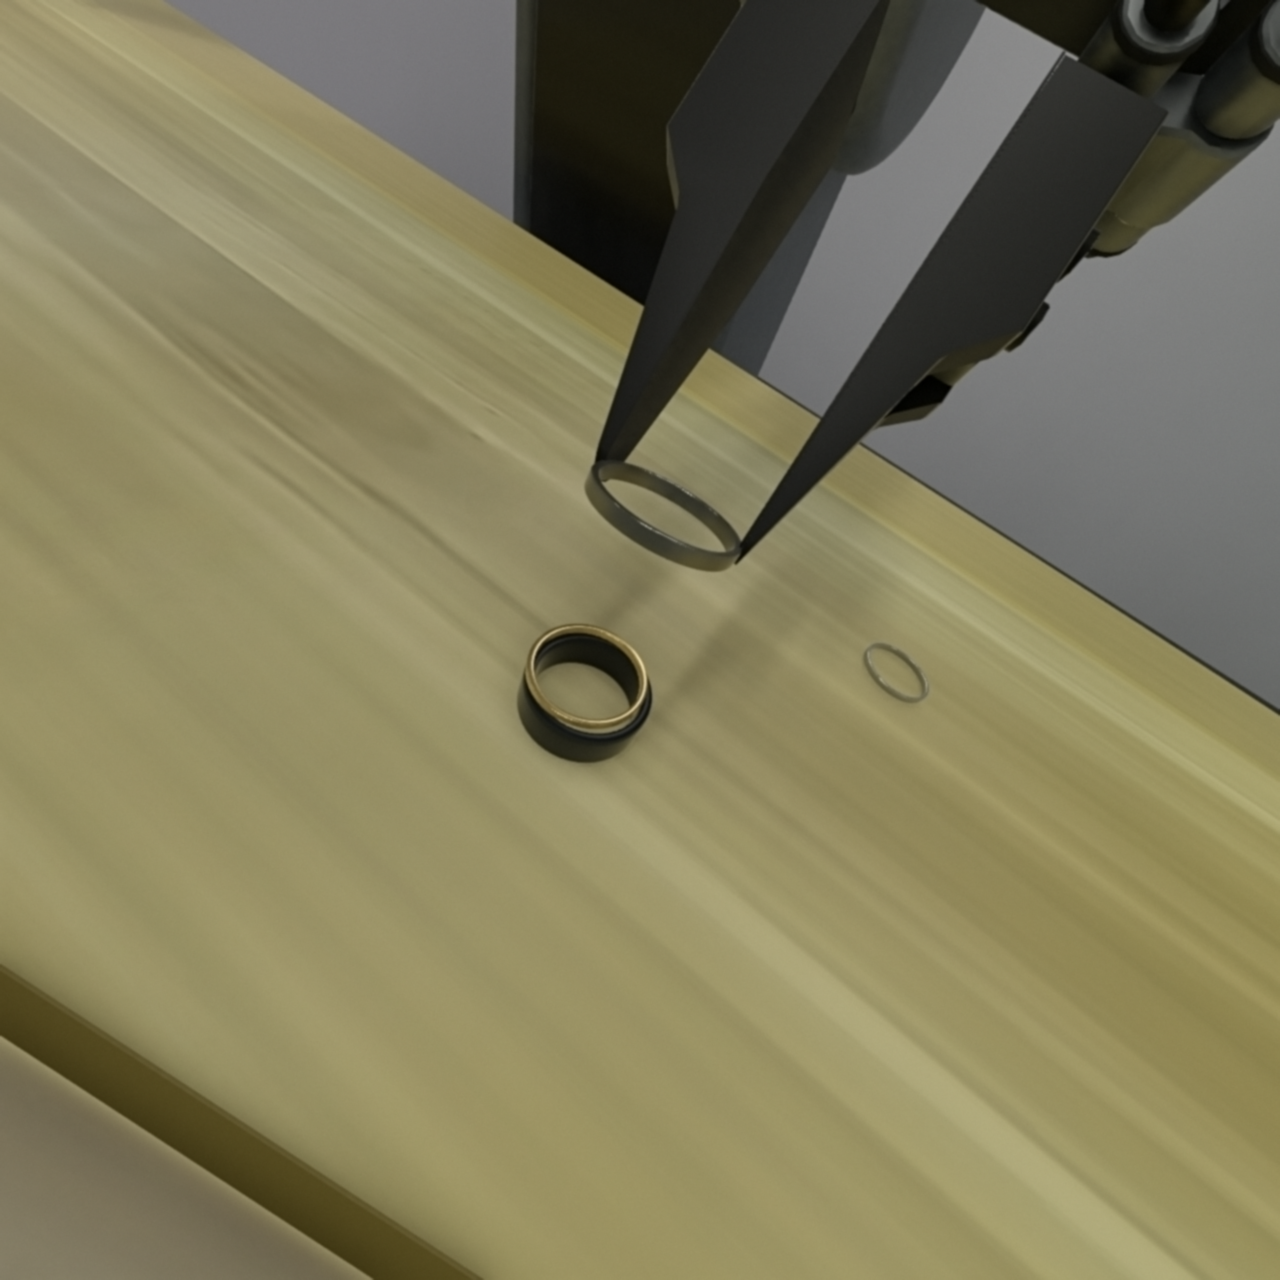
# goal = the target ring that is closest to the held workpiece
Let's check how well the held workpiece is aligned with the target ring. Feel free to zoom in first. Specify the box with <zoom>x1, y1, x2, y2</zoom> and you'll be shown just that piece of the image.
<zoom>460, 330, 890, 760</zoom>
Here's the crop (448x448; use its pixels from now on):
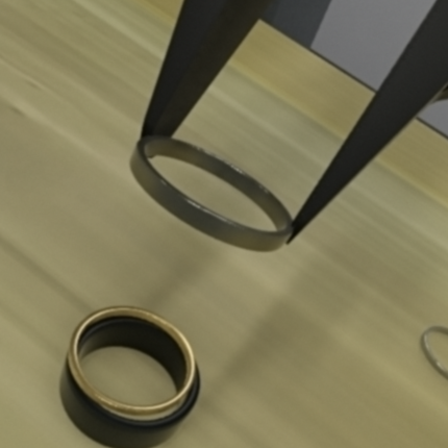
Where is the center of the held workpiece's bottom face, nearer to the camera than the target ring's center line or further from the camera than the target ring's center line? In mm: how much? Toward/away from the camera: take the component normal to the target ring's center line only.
further, 0.3 mm
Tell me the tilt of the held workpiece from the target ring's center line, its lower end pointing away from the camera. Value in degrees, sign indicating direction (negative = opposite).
-13
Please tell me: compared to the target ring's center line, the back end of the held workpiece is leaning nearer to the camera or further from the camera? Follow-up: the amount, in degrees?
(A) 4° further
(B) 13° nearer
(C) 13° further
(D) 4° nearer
C
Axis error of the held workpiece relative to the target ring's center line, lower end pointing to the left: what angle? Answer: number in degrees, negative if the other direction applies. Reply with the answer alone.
4
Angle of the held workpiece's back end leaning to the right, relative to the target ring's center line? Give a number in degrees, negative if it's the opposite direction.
4
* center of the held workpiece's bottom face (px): (209, 199)
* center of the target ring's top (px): (135, 354)
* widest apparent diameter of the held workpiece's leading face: 177 px
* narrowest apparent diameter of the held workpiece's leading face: 59 px
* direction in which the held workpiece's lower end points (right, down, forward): [-0.45, 0.72, 0.53]
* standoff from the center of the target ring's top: 32.0 mm
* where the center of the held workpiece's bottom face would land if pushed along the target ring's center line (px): (137, 353)
